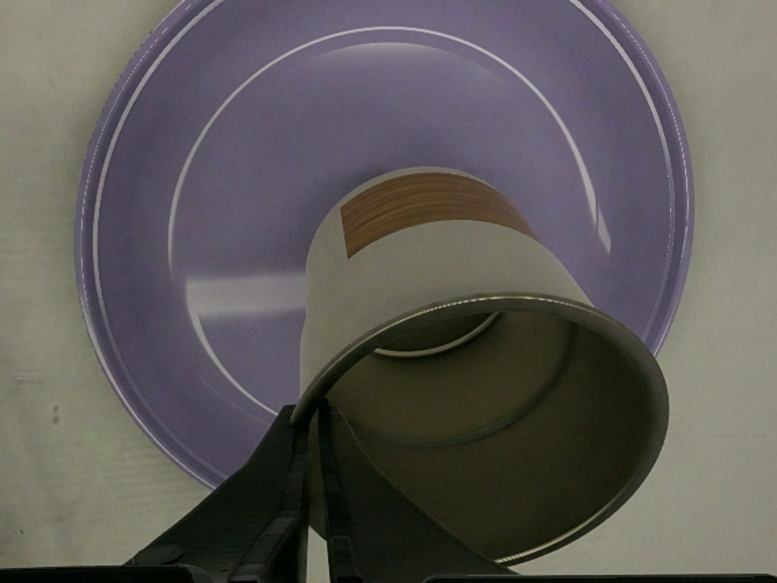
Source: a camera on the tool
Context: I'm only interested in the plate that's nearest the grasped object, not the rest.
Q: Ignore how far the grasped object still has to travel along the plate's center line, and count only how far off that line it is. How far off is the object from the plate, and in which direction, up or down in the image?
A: 4 mm up

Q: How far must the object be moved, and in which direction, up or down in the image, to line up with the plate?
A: 4 mm down

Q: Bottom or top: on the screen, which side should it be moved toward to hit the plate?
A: bottom

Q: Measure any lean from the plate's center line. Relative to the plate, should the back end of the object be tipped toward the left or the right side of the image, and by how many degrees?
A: Toward the right side, 3 degrees

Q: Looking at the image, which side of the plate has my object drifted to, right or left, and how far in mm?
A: Right, 3 mm

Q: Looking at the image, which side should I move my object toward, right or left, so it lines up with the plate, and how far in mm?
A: Left, 3 mm

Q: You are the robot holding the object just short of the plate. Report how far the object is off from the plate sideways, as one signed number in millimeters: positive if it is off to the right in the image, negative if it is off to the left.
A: +3 mm

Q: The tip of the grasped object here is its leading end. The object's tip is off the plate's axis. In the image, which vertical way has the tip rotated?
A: Up

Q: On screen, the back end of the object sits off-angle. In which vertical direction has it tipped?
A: Down
